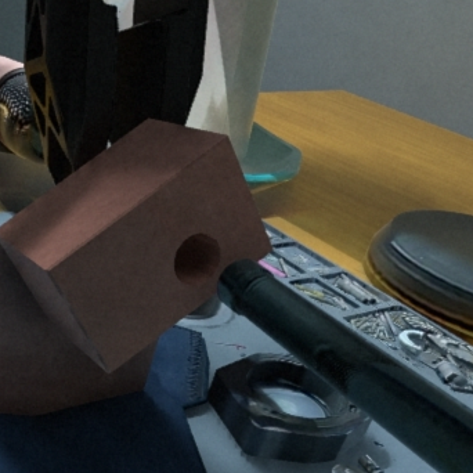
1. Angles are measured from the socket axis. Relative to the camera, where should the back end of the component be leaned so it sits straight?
Toward the camera
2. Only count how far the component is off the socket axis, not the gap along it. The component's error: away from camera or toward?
Away from the camera.
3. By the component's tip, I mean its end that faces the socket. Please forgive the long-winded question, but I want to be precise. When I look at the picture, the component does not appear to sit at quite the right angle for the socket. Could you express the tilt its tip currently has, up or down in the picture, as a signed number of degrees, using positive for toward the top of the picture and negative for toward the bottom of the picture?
+7°
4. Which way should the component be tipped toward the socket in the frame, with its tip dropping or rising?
dropping
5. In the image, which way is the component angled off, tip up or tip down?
Tip up
